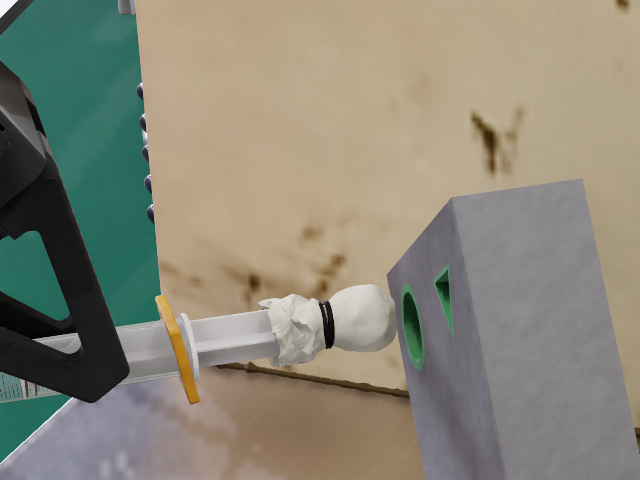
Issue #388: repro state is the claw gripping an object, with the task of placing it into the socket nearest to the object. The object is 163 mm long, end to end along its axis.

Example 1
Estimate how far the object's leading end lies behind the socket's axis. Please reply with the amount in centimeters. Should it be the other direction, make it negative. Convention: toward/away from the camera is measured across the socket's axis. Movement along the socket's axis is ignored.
0.37

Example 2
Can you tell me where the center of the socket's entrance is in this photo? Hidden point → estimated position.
(412, 327)

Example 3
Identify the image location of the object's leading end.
(394, 315)

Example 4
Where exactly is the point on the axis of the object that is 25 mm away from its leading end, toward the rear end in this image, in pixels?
(308, 328)

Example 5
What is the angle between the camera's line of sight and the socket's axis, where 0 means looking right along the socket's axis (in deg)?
77.7

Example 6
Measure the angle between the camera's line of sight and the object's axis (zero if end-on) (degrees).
78.0

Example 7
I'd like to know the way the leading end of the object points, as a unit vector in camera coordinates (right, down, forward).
[0.97, -0.14, 0.18]

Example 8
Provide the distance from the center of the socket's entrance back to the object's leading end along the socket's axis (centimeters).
0.37

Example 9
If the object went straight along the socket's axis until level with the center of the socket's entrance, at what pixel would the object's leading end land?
(407, 313)

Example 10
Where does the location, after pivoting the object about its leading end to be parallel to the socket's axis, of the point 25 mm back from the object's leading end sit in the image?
(308, 328)

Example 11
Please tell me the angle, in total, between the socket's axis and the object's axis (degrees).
0.2
